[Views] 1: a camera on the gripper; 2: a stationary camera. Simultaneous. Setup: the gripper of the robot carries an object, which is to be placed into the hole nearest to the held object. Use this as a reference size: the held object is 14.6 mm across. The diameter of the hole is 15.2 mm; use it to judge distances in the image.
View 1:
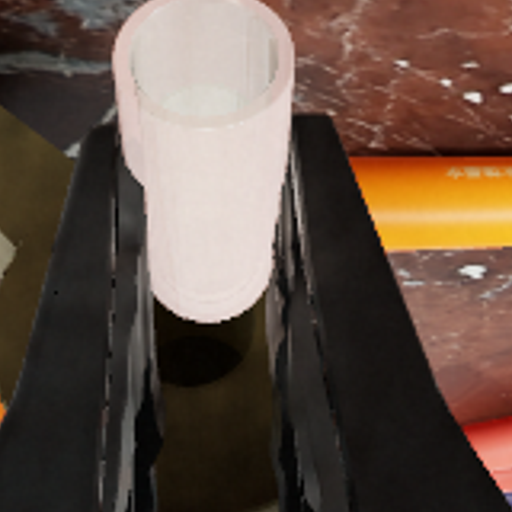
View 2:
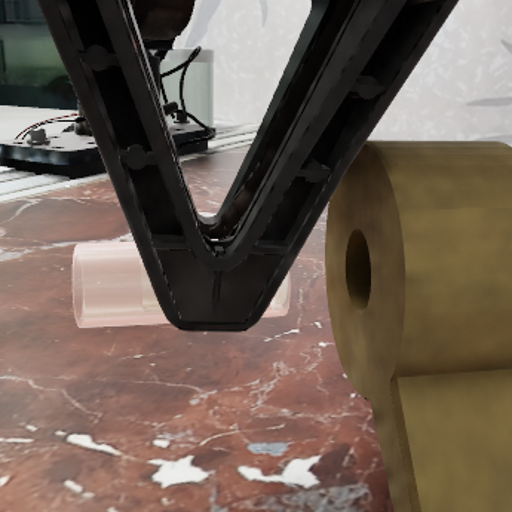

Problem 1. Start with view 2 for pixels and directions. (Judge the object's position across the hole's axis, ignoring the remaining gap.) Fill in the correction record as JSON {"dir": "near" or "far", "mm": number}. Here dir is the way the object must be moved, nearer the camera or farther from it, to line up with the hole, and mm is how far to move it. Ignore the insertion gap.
{"dir": "near", "mm": 3}

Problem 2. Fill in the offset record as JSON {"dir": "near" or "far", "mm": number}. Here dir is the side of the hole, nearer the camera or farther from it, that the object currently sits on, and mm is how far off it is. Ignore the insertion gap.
{"dir": "far", "mm": 3}

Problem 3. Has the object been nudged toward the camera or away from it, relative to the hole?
Away from it

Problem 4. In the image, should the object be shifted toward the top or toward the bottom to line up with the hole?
Toward the top

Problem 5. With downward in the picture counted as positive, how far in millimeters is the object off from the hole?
+1 mm

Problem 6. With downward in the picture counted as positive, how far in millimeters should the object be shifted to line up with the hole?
-1 mm
